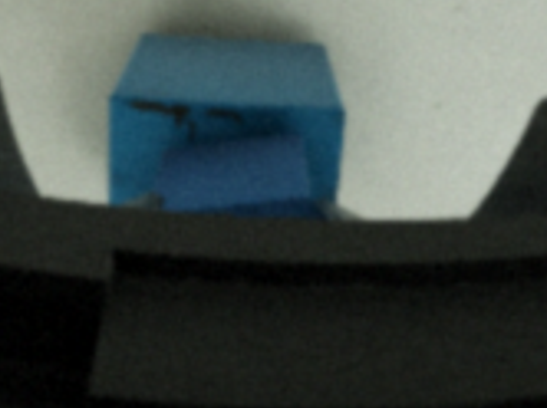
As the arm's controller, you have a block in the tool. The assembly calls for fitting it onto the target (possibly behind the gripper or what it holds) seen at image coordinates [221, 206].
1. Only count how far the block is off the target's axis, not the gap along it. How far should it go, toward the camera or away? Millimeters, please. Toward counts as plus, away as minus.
-2.4 mm
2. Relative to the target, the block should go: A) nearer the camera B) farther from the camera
B
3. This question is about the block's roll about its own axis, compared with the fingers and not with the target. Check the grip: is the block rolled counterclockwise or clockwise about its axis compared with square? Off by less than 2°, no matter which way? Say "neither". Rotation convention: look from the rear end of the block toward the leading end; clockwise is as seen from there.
Counterclockwise
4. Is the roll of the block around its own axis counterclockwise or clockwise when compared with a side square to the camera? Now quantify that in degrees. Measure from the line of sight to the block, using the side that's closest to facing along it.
10° counterclockwise
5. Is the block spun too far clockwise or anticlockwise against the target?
anticlockwise
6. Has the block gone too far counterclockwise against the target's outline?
Yes
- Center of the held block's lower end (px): [241, 199]
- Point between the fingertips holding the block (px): [233, 210]
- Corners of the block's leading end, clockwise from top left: [162, 148], [300, 131], [316, 245], [185, 260]
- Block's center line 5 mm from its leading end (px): [240, 210]
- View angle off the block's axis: 29°
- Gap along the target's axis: 0.4 mm
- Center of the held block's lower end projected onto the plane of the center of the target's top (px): [241, 198]
